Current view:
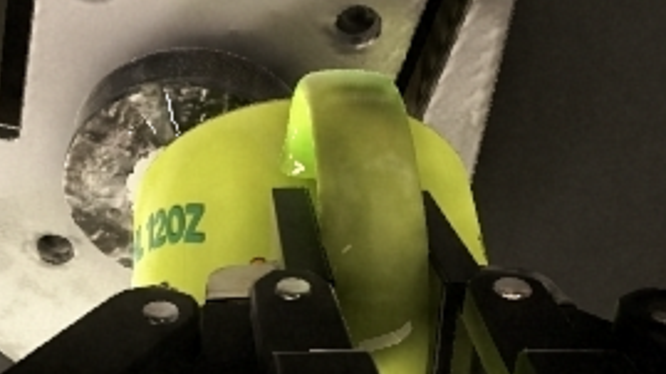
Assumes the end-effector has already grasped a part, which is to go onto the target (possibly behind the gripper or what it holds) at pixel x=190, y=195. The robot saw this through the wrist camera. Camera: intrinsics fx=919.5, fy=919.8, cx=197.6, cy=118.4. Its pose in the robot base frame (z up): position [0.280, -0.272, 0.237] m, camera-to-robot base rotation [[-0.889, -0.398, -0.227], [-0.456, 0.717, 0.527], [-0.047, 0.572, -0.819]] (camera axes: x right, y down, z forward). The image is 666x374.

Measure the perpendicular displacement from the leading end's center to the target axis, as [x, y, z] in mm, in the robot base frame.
[23.1, 18.9, 0.0]
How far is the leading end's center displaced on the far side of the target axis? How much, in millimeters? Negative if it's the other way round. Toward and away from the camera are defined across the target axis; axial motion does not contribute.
-5.7
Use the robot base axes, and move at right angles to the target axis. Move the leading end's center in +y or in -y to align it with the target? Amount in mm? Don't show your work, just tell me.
18.9 mm +y
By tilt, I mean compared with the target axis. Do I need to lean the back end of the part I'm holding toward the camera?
Yes.
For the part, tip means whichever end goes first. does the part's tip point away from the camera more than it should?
no
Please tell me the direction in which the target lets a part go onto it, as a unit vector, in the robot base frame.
[0.00, 0.00, -1.00]
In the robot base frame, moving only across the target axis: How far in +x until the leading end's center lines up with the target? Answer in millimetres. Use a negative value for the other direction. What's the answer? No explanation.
23.1
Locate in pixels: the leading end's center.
[299, 208]
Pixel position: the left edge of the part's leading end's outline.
[135, 211]
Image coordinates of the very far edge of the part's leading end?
[290, 295]
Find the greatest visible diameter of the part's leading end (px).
333
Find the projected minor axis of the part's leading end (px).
200
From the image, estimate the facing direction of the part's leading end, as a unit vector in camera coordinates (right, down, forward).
[0.00, -0.74, 0.67]
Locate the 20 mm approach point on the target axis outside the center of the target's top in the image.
[186, 245]
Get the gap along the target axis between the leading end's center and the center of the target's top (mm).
11.3
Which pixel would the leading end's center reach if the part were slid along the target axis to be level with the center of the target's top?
[298, 181]
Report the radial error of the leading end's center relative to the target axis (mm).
29.8
